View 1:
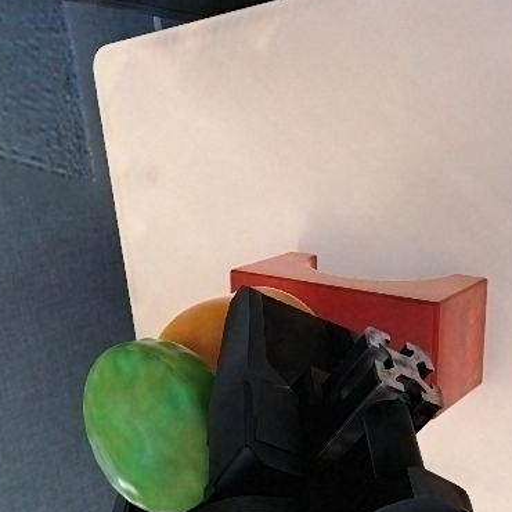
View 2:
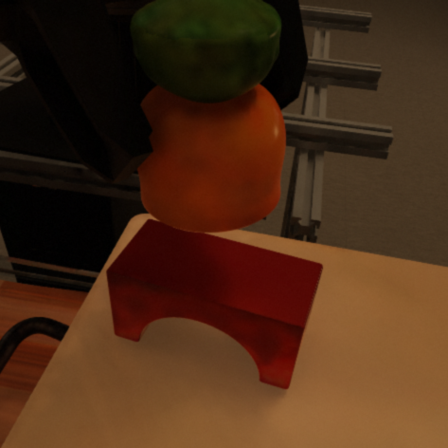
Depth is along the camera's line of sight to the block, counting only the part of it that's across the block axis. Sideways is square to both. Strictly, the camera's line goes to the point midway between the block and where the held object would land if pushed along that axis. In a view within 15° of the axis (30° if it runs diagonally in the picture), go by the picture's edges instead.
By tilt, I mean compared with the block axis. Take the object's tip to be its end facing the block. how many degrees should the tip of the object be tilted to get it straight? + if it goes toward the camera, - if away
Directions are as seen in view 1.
+4°
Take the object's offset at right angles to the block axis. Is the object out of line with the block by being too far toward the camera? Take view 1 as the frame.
Yes
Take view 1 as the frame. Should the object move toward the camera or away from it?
away
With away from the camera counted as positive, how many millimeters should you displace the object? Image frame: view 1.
2.9 mm
